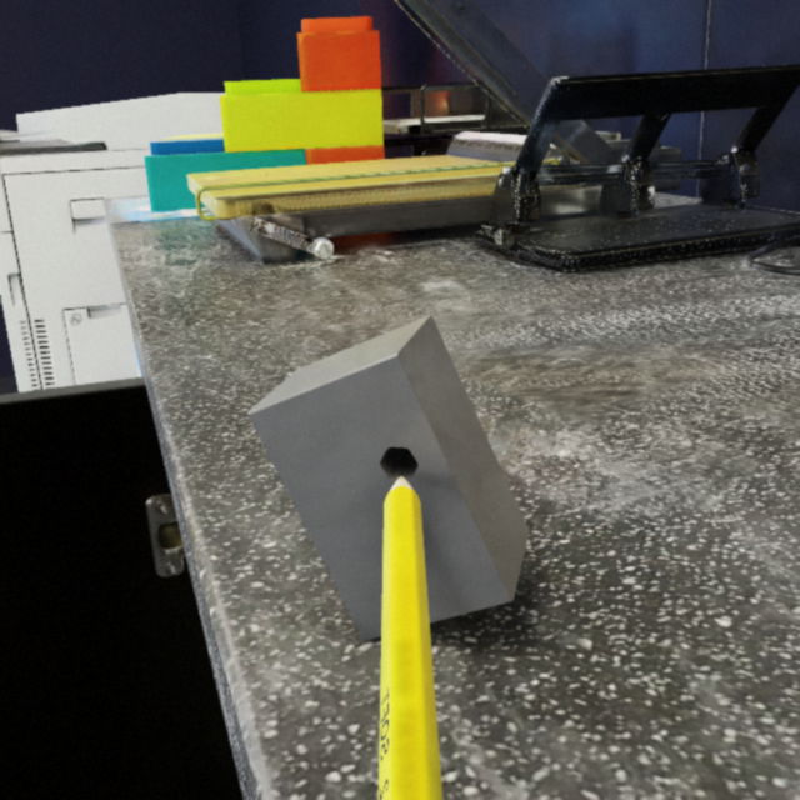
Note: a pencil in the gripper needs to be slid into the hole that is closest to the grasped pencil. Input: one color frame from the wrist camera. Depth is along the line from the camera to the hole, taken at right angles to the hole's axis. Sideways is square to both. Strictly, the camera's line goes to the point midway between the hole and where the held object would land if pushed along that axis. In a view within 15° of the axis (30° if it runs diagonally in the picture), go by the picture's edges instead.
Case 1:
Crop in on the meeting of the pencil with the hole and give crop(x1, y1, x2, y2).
crop(330, 410, 470, 550)
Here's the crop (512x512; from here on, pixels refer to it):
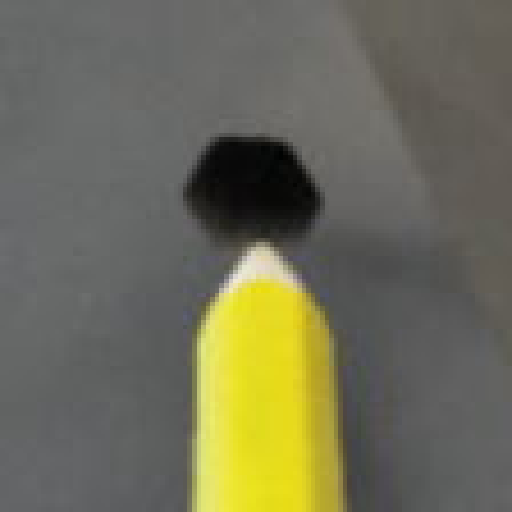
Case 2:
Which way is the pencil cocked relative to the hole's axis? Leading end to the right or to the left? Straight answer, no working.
left
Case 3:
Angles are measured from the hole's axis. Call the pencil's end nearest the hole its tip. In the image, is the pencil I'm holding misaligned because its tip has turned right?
No
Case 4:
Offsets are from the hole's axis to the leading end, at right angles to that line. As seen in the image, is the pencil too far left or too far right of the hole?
Too far right
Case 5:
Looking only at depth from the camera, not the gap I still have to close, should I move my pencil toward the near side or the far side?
Toward the near side.
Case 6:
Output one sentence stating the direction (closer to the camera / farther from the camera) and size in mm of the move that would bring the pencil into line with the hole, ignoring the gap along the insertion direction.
Move it 2 mm closer to the camera.
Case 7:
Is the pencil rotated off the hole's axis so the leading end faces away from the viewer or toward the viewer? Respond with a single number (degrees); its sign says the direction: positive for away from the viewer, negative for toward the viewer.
9
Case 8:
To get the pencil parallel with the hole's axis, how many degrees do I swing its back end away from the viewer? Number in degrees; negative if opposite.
9
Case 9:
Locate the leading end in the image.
[261, 239]
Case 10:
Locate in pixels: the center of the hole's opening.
[252, 198]
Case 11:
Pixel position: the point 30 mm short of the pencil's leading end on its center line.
[268, 470]
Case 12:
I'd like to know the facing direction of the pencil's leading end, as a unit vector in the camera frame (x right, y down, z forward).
[-0.01, -0.31, 0.95]
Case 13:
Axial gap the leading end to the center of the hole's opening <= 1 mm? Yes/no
yes
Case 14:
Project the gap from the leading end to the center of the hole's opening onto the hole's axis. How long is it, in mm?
1 mm
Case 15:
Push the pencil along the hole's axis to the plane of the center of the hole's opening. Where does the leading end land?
[263, 235]
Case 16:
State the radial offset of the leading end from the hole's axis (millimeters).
3 mm
